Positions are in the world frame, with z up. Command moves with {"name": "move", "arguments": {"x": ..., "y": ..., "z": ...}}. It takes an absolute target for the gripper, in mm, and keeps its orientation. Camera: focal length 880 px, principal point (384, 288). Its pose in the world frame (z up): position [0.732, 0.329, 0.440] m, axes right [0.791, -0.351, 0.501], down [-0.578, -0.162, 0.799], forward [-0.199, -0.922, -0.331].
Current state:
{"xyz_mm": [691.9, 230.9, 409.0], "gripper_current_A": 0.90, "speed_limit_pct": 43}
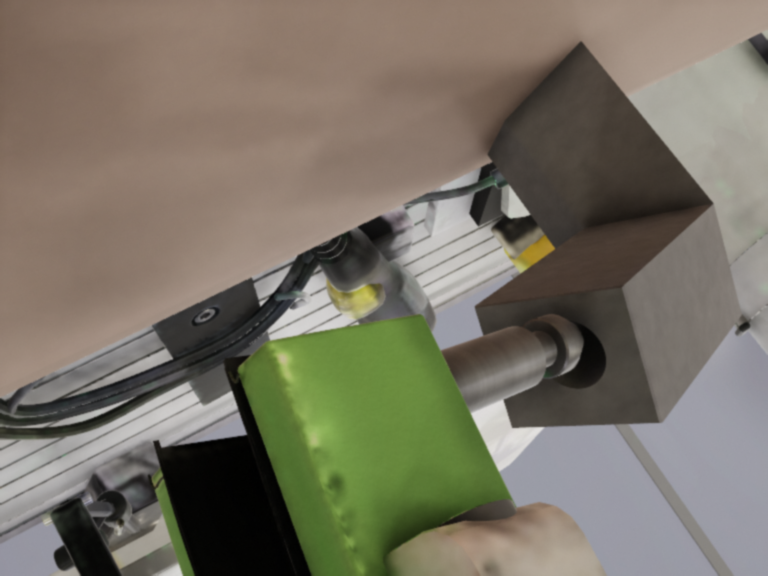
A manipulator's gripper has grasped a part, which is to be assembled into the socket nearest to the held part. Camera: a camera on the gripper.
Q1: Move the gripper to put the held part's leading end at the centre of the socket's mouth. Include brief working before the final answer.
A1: Now at [691.9, 230.9, 409.0]
Move by [-1.4, -3.5, 1.9]
x: 691.9 - 1.4 = 690.5
y: 230.9 - 3.5 = 227.4
z: 409.0 + 1.9 = 410.9
Final answer: {"name": "move", "arguments": {"x": 690.5, "y": 227.4, "z": 410.9}}
